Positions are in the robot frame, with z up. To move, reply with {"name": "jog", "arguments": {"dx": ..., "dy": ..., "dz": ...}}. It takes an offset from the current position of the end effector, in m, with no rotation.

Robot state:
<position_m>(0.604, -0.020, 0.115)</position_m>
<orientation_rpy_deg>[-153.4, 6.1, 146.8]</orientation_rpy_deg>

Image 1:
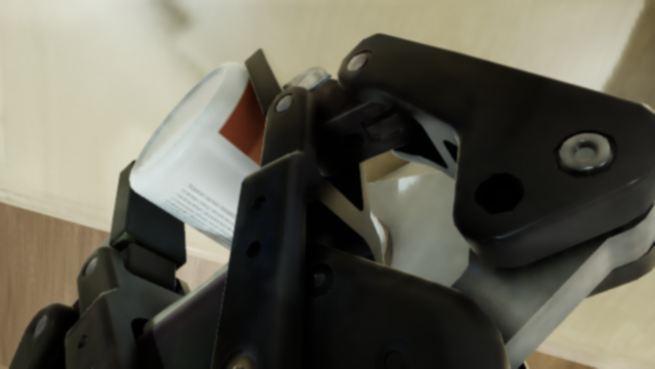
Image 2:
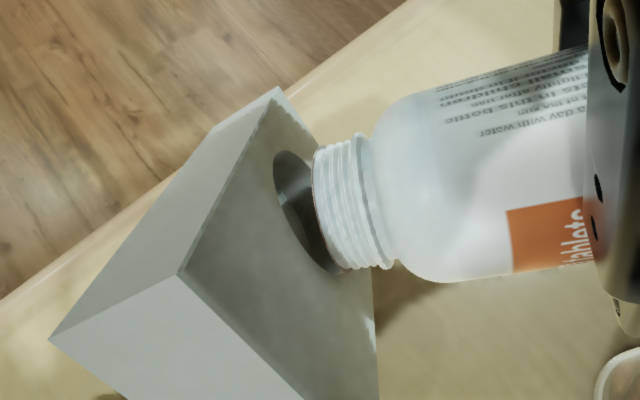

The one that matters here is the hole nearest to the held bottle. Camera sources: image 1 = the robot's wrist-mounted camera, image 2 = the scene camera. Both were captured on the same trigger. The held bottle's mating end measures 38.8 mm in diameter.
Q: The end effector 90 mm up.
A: {"name": "jog", "arguments": {"dx": 0.000, "dy": 0.000, "dz": 0.090}}
